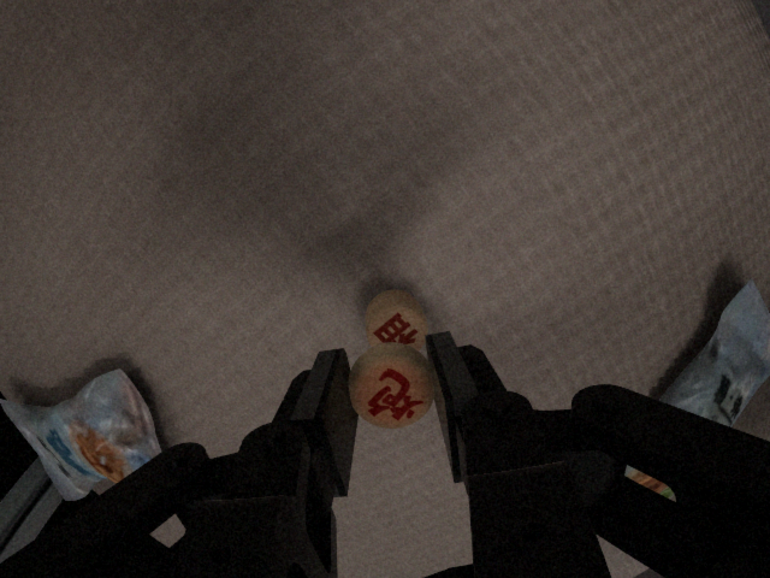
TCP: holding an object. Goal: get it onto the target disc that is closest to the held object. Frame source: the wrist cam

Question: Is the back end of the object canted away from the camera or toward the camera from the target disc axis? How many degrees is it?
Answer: toward, 8°
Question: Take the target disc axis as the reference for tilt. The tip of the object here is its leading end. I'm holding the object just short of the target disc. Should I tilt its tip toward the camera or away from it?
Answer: Toward the camera.
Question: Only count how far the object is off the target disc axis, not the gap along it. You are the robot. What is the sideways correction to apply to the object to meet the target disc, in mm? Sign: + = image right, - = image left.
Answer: +2 mm
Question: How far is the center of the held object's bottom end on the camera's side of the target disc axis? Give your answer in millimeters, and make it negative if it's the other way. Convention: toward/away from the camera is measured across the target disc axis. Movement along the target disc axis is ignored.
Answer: 5
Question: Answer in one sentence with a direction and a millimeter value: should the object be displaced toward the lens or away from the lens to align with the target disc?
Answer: It should be displaced 5 mm away from the lens.
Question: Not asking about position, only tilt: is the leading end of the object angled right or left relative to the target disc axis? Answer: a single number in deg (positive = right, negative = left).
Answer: 0
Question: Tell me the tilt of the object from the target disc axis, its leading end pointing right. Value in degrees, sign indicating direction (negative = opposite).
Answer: 0
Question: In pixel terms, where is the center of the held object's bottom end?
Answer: [391, 377]
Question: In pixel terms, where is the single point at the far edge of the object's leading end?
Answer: [392, 411]
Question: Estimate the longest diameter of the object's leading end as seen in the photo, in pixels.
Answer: 80 px
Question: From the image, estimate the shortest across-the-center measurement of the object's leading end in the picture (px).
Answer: 70 px
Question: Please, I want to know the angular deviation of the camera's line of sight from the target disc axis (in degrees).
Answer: 28°
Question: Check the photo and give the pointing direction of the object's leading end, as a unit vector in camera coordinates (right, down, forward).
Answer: [0.01, -0.23, 0.97]
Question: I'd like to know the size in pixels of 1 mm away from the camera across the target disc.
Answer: 2.3
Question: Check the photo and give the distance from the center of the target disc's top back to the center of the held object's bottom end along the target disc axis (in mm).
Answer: 36 mm
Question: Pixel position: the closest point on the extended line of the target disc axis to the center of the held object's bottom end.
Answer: [399, 390]
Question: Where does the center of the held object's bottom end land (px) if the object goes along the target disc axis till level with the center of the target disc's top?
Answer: [391, 324]
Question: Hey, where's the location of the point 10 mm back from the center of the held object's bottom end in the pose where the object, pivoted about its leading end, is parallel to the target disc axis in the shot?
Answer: [391, 398]
